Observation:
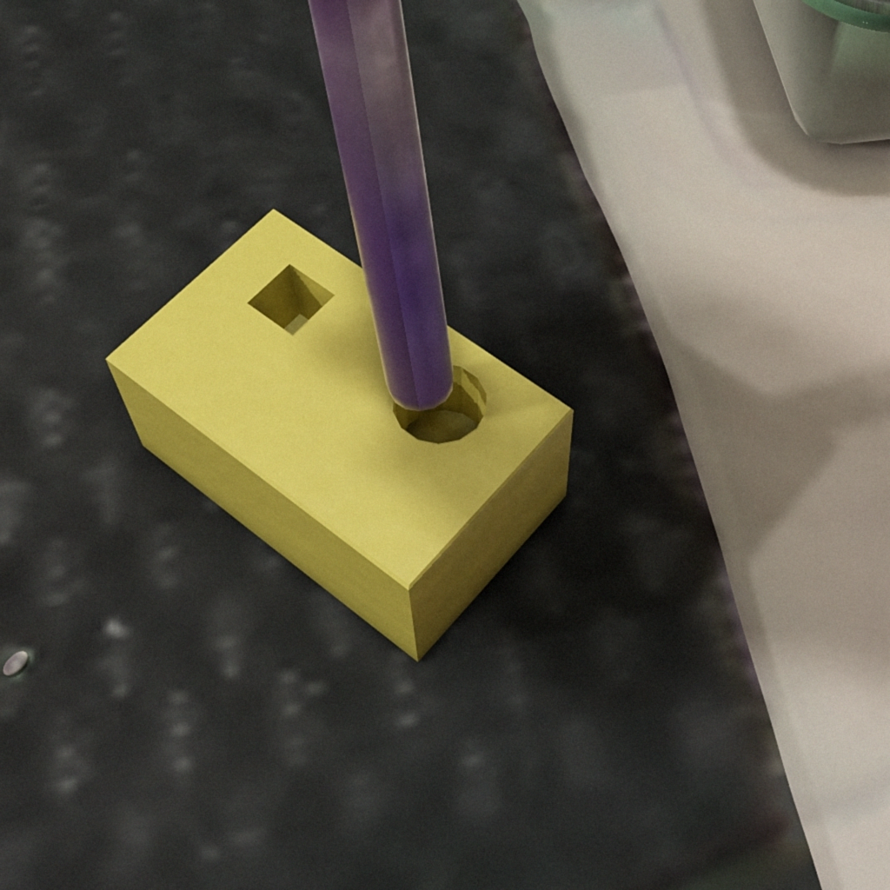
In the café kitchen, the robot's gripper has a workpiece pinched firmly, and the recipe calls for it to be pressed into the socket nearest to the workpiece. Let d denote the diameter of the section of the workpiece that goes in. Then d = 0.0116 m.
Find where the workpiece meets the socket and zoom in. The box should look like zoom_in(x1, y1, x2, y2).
zoom_in(210, 150, 530, 470)
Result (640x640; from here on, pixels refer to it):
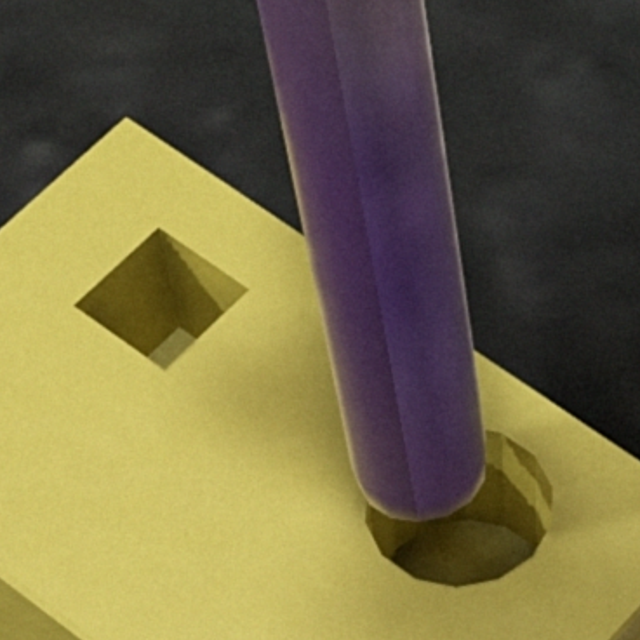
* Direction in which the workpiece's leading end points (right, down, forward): [0.09, 0.60, 0.79]
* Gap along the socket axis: 3.9 mm
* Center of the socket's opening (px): [459, 504]
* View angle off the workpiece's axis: 40°
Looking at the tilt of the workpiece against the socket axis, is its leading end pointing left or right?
Right
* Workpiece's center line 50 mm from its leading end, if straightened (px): [390, 98]
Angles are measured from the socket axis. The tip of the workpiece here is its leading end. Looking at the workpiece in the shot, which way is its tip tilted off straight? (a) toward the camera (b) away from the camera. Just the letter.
a
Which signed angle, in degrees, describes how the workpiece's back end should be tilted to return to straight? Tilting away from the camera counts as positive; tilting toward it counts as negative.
-7°
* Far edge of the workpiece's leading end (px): [420, 437]
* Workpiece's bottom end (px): [423, 484]
